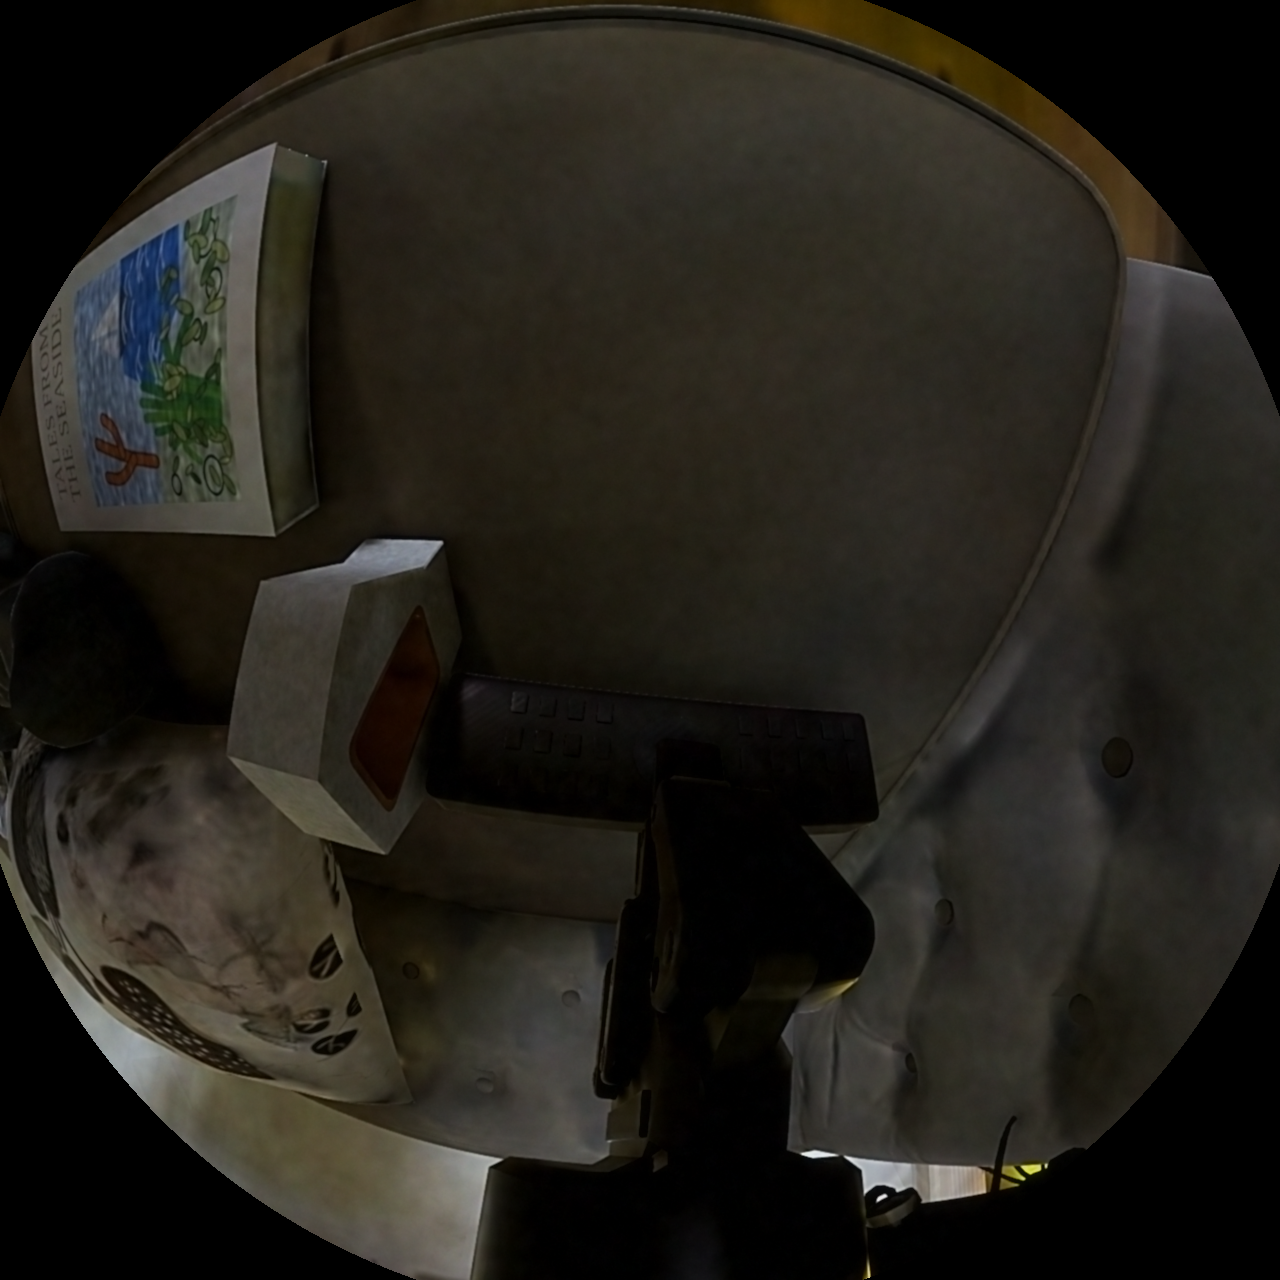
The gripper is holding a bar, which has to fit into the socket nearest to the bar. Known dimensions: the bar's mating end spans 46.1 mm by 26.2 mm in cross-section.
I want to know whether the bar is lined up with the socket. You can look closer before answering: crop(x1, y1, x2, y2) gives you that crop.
crop(230, 300, 1000, 1070)
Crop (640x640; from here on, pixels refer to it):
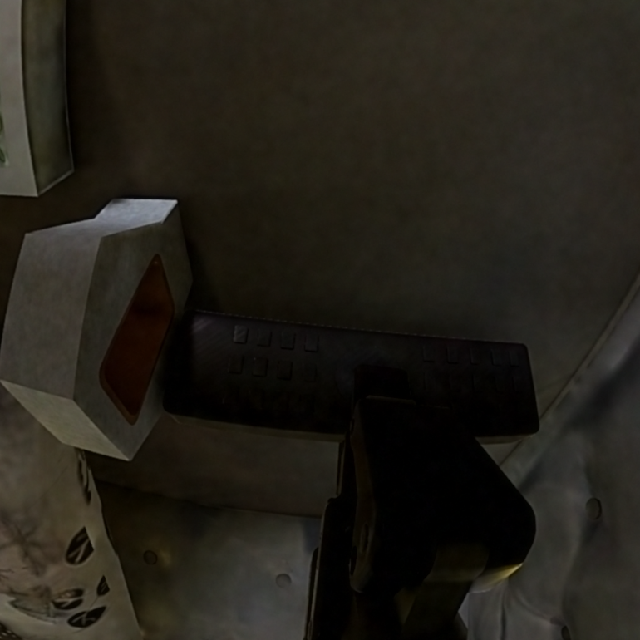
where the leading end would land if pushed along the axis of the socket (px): (172, 365)
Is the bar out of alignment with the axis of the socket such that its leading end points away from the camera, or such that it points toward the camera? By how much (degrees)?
toward, 4 degrees
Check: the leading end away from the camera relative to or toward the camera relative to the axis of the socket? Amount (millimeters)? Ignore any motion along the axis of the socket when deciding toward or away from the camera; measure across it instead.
away, 33.4 mm
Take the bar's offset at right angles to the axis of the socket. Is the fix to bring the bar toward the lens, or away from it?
Toward the lens, 33.4 mm.
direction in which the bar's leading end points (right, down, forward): [-0.99, -0.12, -0.11]
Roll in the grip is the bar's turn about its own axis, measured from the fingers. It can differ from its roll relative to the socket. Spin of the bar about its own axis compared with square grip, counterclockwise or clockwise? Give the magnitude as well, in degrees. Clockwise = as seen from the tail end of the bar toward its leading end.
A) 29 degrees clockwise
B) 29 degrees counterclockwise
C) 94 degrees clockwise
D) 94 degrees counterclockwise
B
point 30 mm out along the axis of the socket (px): (222, 347)
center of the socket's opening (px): (143, 337)
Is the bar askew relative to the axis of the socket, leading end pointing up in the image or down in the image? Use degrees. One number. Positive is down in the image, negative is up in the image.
-1
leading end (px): (177, 366)
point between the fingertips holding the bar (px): (372, 401)
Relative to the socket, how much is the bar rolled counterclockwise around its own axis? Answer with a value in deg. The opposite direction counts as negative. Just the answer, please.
12
